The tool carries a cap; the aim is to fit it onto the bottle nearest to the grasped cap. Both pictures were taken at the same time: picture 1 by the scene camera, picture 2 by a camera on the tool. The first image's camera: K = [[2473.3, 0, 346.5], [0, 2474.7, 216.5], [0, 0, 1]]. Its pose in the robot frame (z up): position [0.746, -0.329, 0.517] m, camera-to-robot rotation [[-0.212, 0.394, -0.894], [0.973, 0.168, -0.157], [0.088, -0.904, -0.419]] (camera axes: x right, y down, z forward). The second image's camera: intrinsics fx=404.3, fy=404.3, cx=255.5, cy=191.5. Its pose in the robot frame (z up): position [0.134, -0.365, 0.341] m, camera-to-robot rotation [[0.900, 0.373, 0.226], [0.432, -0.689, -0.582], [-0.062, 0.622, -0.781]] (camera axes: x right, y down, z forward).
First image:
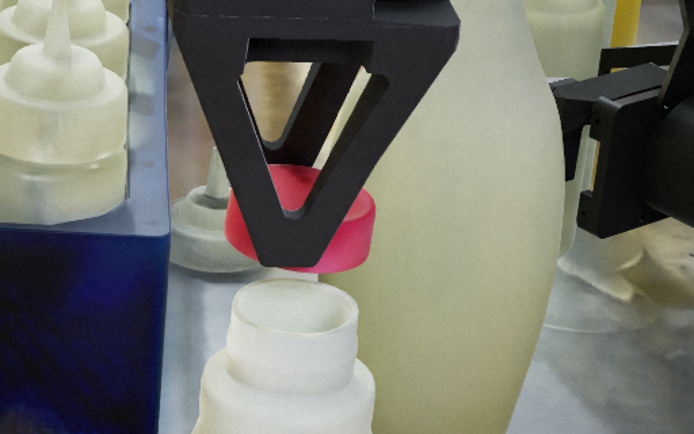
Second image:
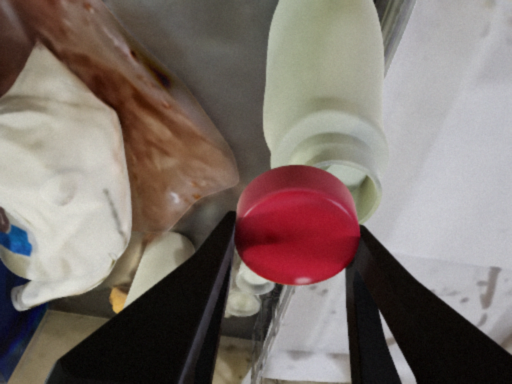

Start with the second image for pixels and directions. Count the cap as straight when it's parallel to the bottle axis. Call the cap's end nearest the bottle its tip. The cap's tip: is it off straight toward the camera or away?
Away, by 5°.

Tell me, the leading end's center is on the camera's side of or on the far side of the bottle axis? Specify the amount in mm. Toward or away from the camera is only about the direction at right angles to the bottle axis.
4.3 mm to the camera's side

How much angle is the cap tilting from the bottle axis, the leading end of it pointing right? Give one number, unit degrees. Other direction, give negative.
-1

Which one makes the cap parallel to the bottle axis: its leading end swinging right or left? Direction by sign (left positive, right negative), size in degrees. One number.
-1
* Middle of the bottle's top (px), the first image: (295, 305)
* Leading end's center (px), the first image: (296, 240)
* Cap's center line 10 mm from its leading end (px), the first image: (302, 205)
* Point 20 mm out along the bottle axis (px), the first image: (301, 235)
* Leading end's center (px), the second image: (295, 215)
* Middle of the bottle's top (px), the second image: (334, 199)
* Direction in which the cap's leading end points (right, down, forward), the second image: [0.06, -0.55, 0.83]
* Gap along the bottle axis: 11.8 mm
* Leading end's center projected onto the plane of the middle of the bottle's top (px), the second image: (294, 192)
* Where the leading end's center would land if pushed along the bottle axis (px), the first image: (292, 281)

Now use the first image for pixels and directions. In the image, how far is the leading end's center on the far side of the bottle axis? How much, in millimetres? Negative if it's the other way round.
+13.9

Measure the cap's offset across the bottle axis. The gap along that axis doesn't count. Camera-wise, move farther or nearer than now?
Nearer

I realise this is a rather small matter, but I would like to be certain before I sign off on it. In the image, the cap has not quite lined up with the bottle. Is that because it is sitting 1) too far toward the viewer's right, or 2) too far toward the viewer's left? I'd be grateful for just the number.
2

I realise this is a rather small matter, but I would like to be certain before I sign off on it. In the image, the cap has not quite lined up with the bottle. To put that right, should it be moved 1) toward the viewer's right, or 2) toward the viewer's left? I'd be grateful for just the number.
1
